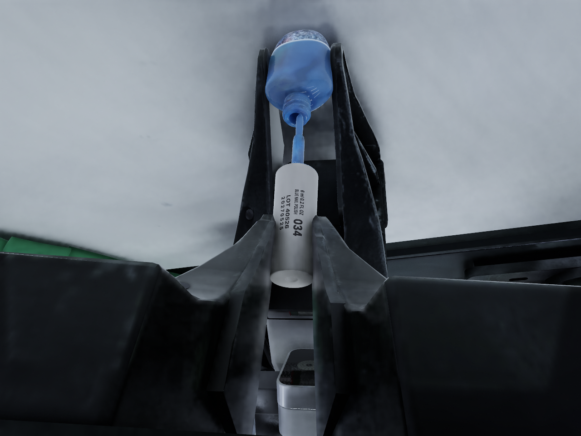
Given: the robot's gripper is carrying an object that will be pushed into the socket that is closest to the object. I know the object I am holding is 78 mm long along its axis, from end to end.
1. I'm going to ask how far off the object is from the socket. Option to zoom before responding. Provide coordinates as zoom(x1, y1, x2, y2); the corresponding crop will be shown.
zoom(250, 80, 350, 180)
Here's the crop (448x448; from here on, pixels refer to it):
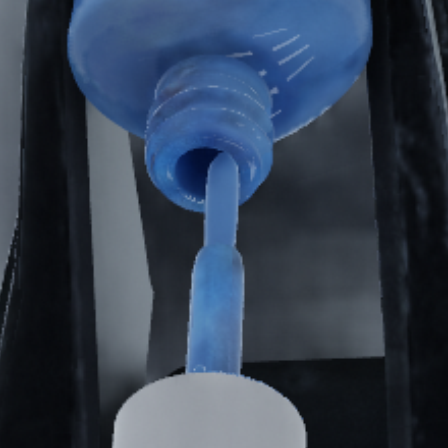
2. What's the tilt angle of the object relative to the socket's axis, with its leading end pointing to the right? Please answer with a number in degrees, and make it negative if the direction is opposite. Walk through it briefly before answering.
Leading end at x=224, y=157
30 mm back along its center line: x=211, y=396
If it were straight, that would be at x=208, y=392
The difference has a component of 3.5 px to the right
At about 11.36 px/mm, that's 3.5 / 11.36 = 0.3 mm
Its tail end leans asin(0.3 / 30) = 1° that way, so its leading end points to the left
=> -1
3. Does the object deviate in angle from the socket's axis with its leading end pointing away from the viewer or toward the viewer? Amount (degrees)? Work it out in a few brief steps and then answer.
Leading end at x=224, y=157
30 mm back along its center line: x=211, y=396
If it were straight, that would be at x=208, y=392
The difference has a component of 3.9 px away from the viewer
At about 7.51 px/mm, that's 3.9 / 7.51 = 0.5 mm
Its tail end leans asin(0.5 / 30) = 1° that way, so its leading end points toward the viewer
=> Toward, 1°
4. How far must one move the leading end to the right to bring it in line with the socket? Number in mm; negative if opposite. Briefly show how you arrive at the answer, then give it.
Leading end at x=224, y=157, socket at x=206, y=173
Gap along the axis ≈ 0.2 mm
Pushed straight in, it lands at x=224, y=156
Its miss has a component of 16.6 px to the right
Scale that way ≈ 10.23 px/mm
Offset = 16.6 / 10.23 = 1.6 mm
=> -1.6
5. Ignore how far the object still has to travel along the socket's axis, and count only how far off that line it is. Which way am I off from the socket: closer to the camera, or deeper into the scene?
Closer to the camera.
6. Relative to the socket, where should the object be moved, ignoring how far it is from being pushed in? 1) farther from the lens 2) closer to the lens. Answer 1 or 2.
1
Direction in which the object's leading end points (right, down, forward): [0.05, -0.84, 0.54]
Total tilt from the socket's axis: 1°
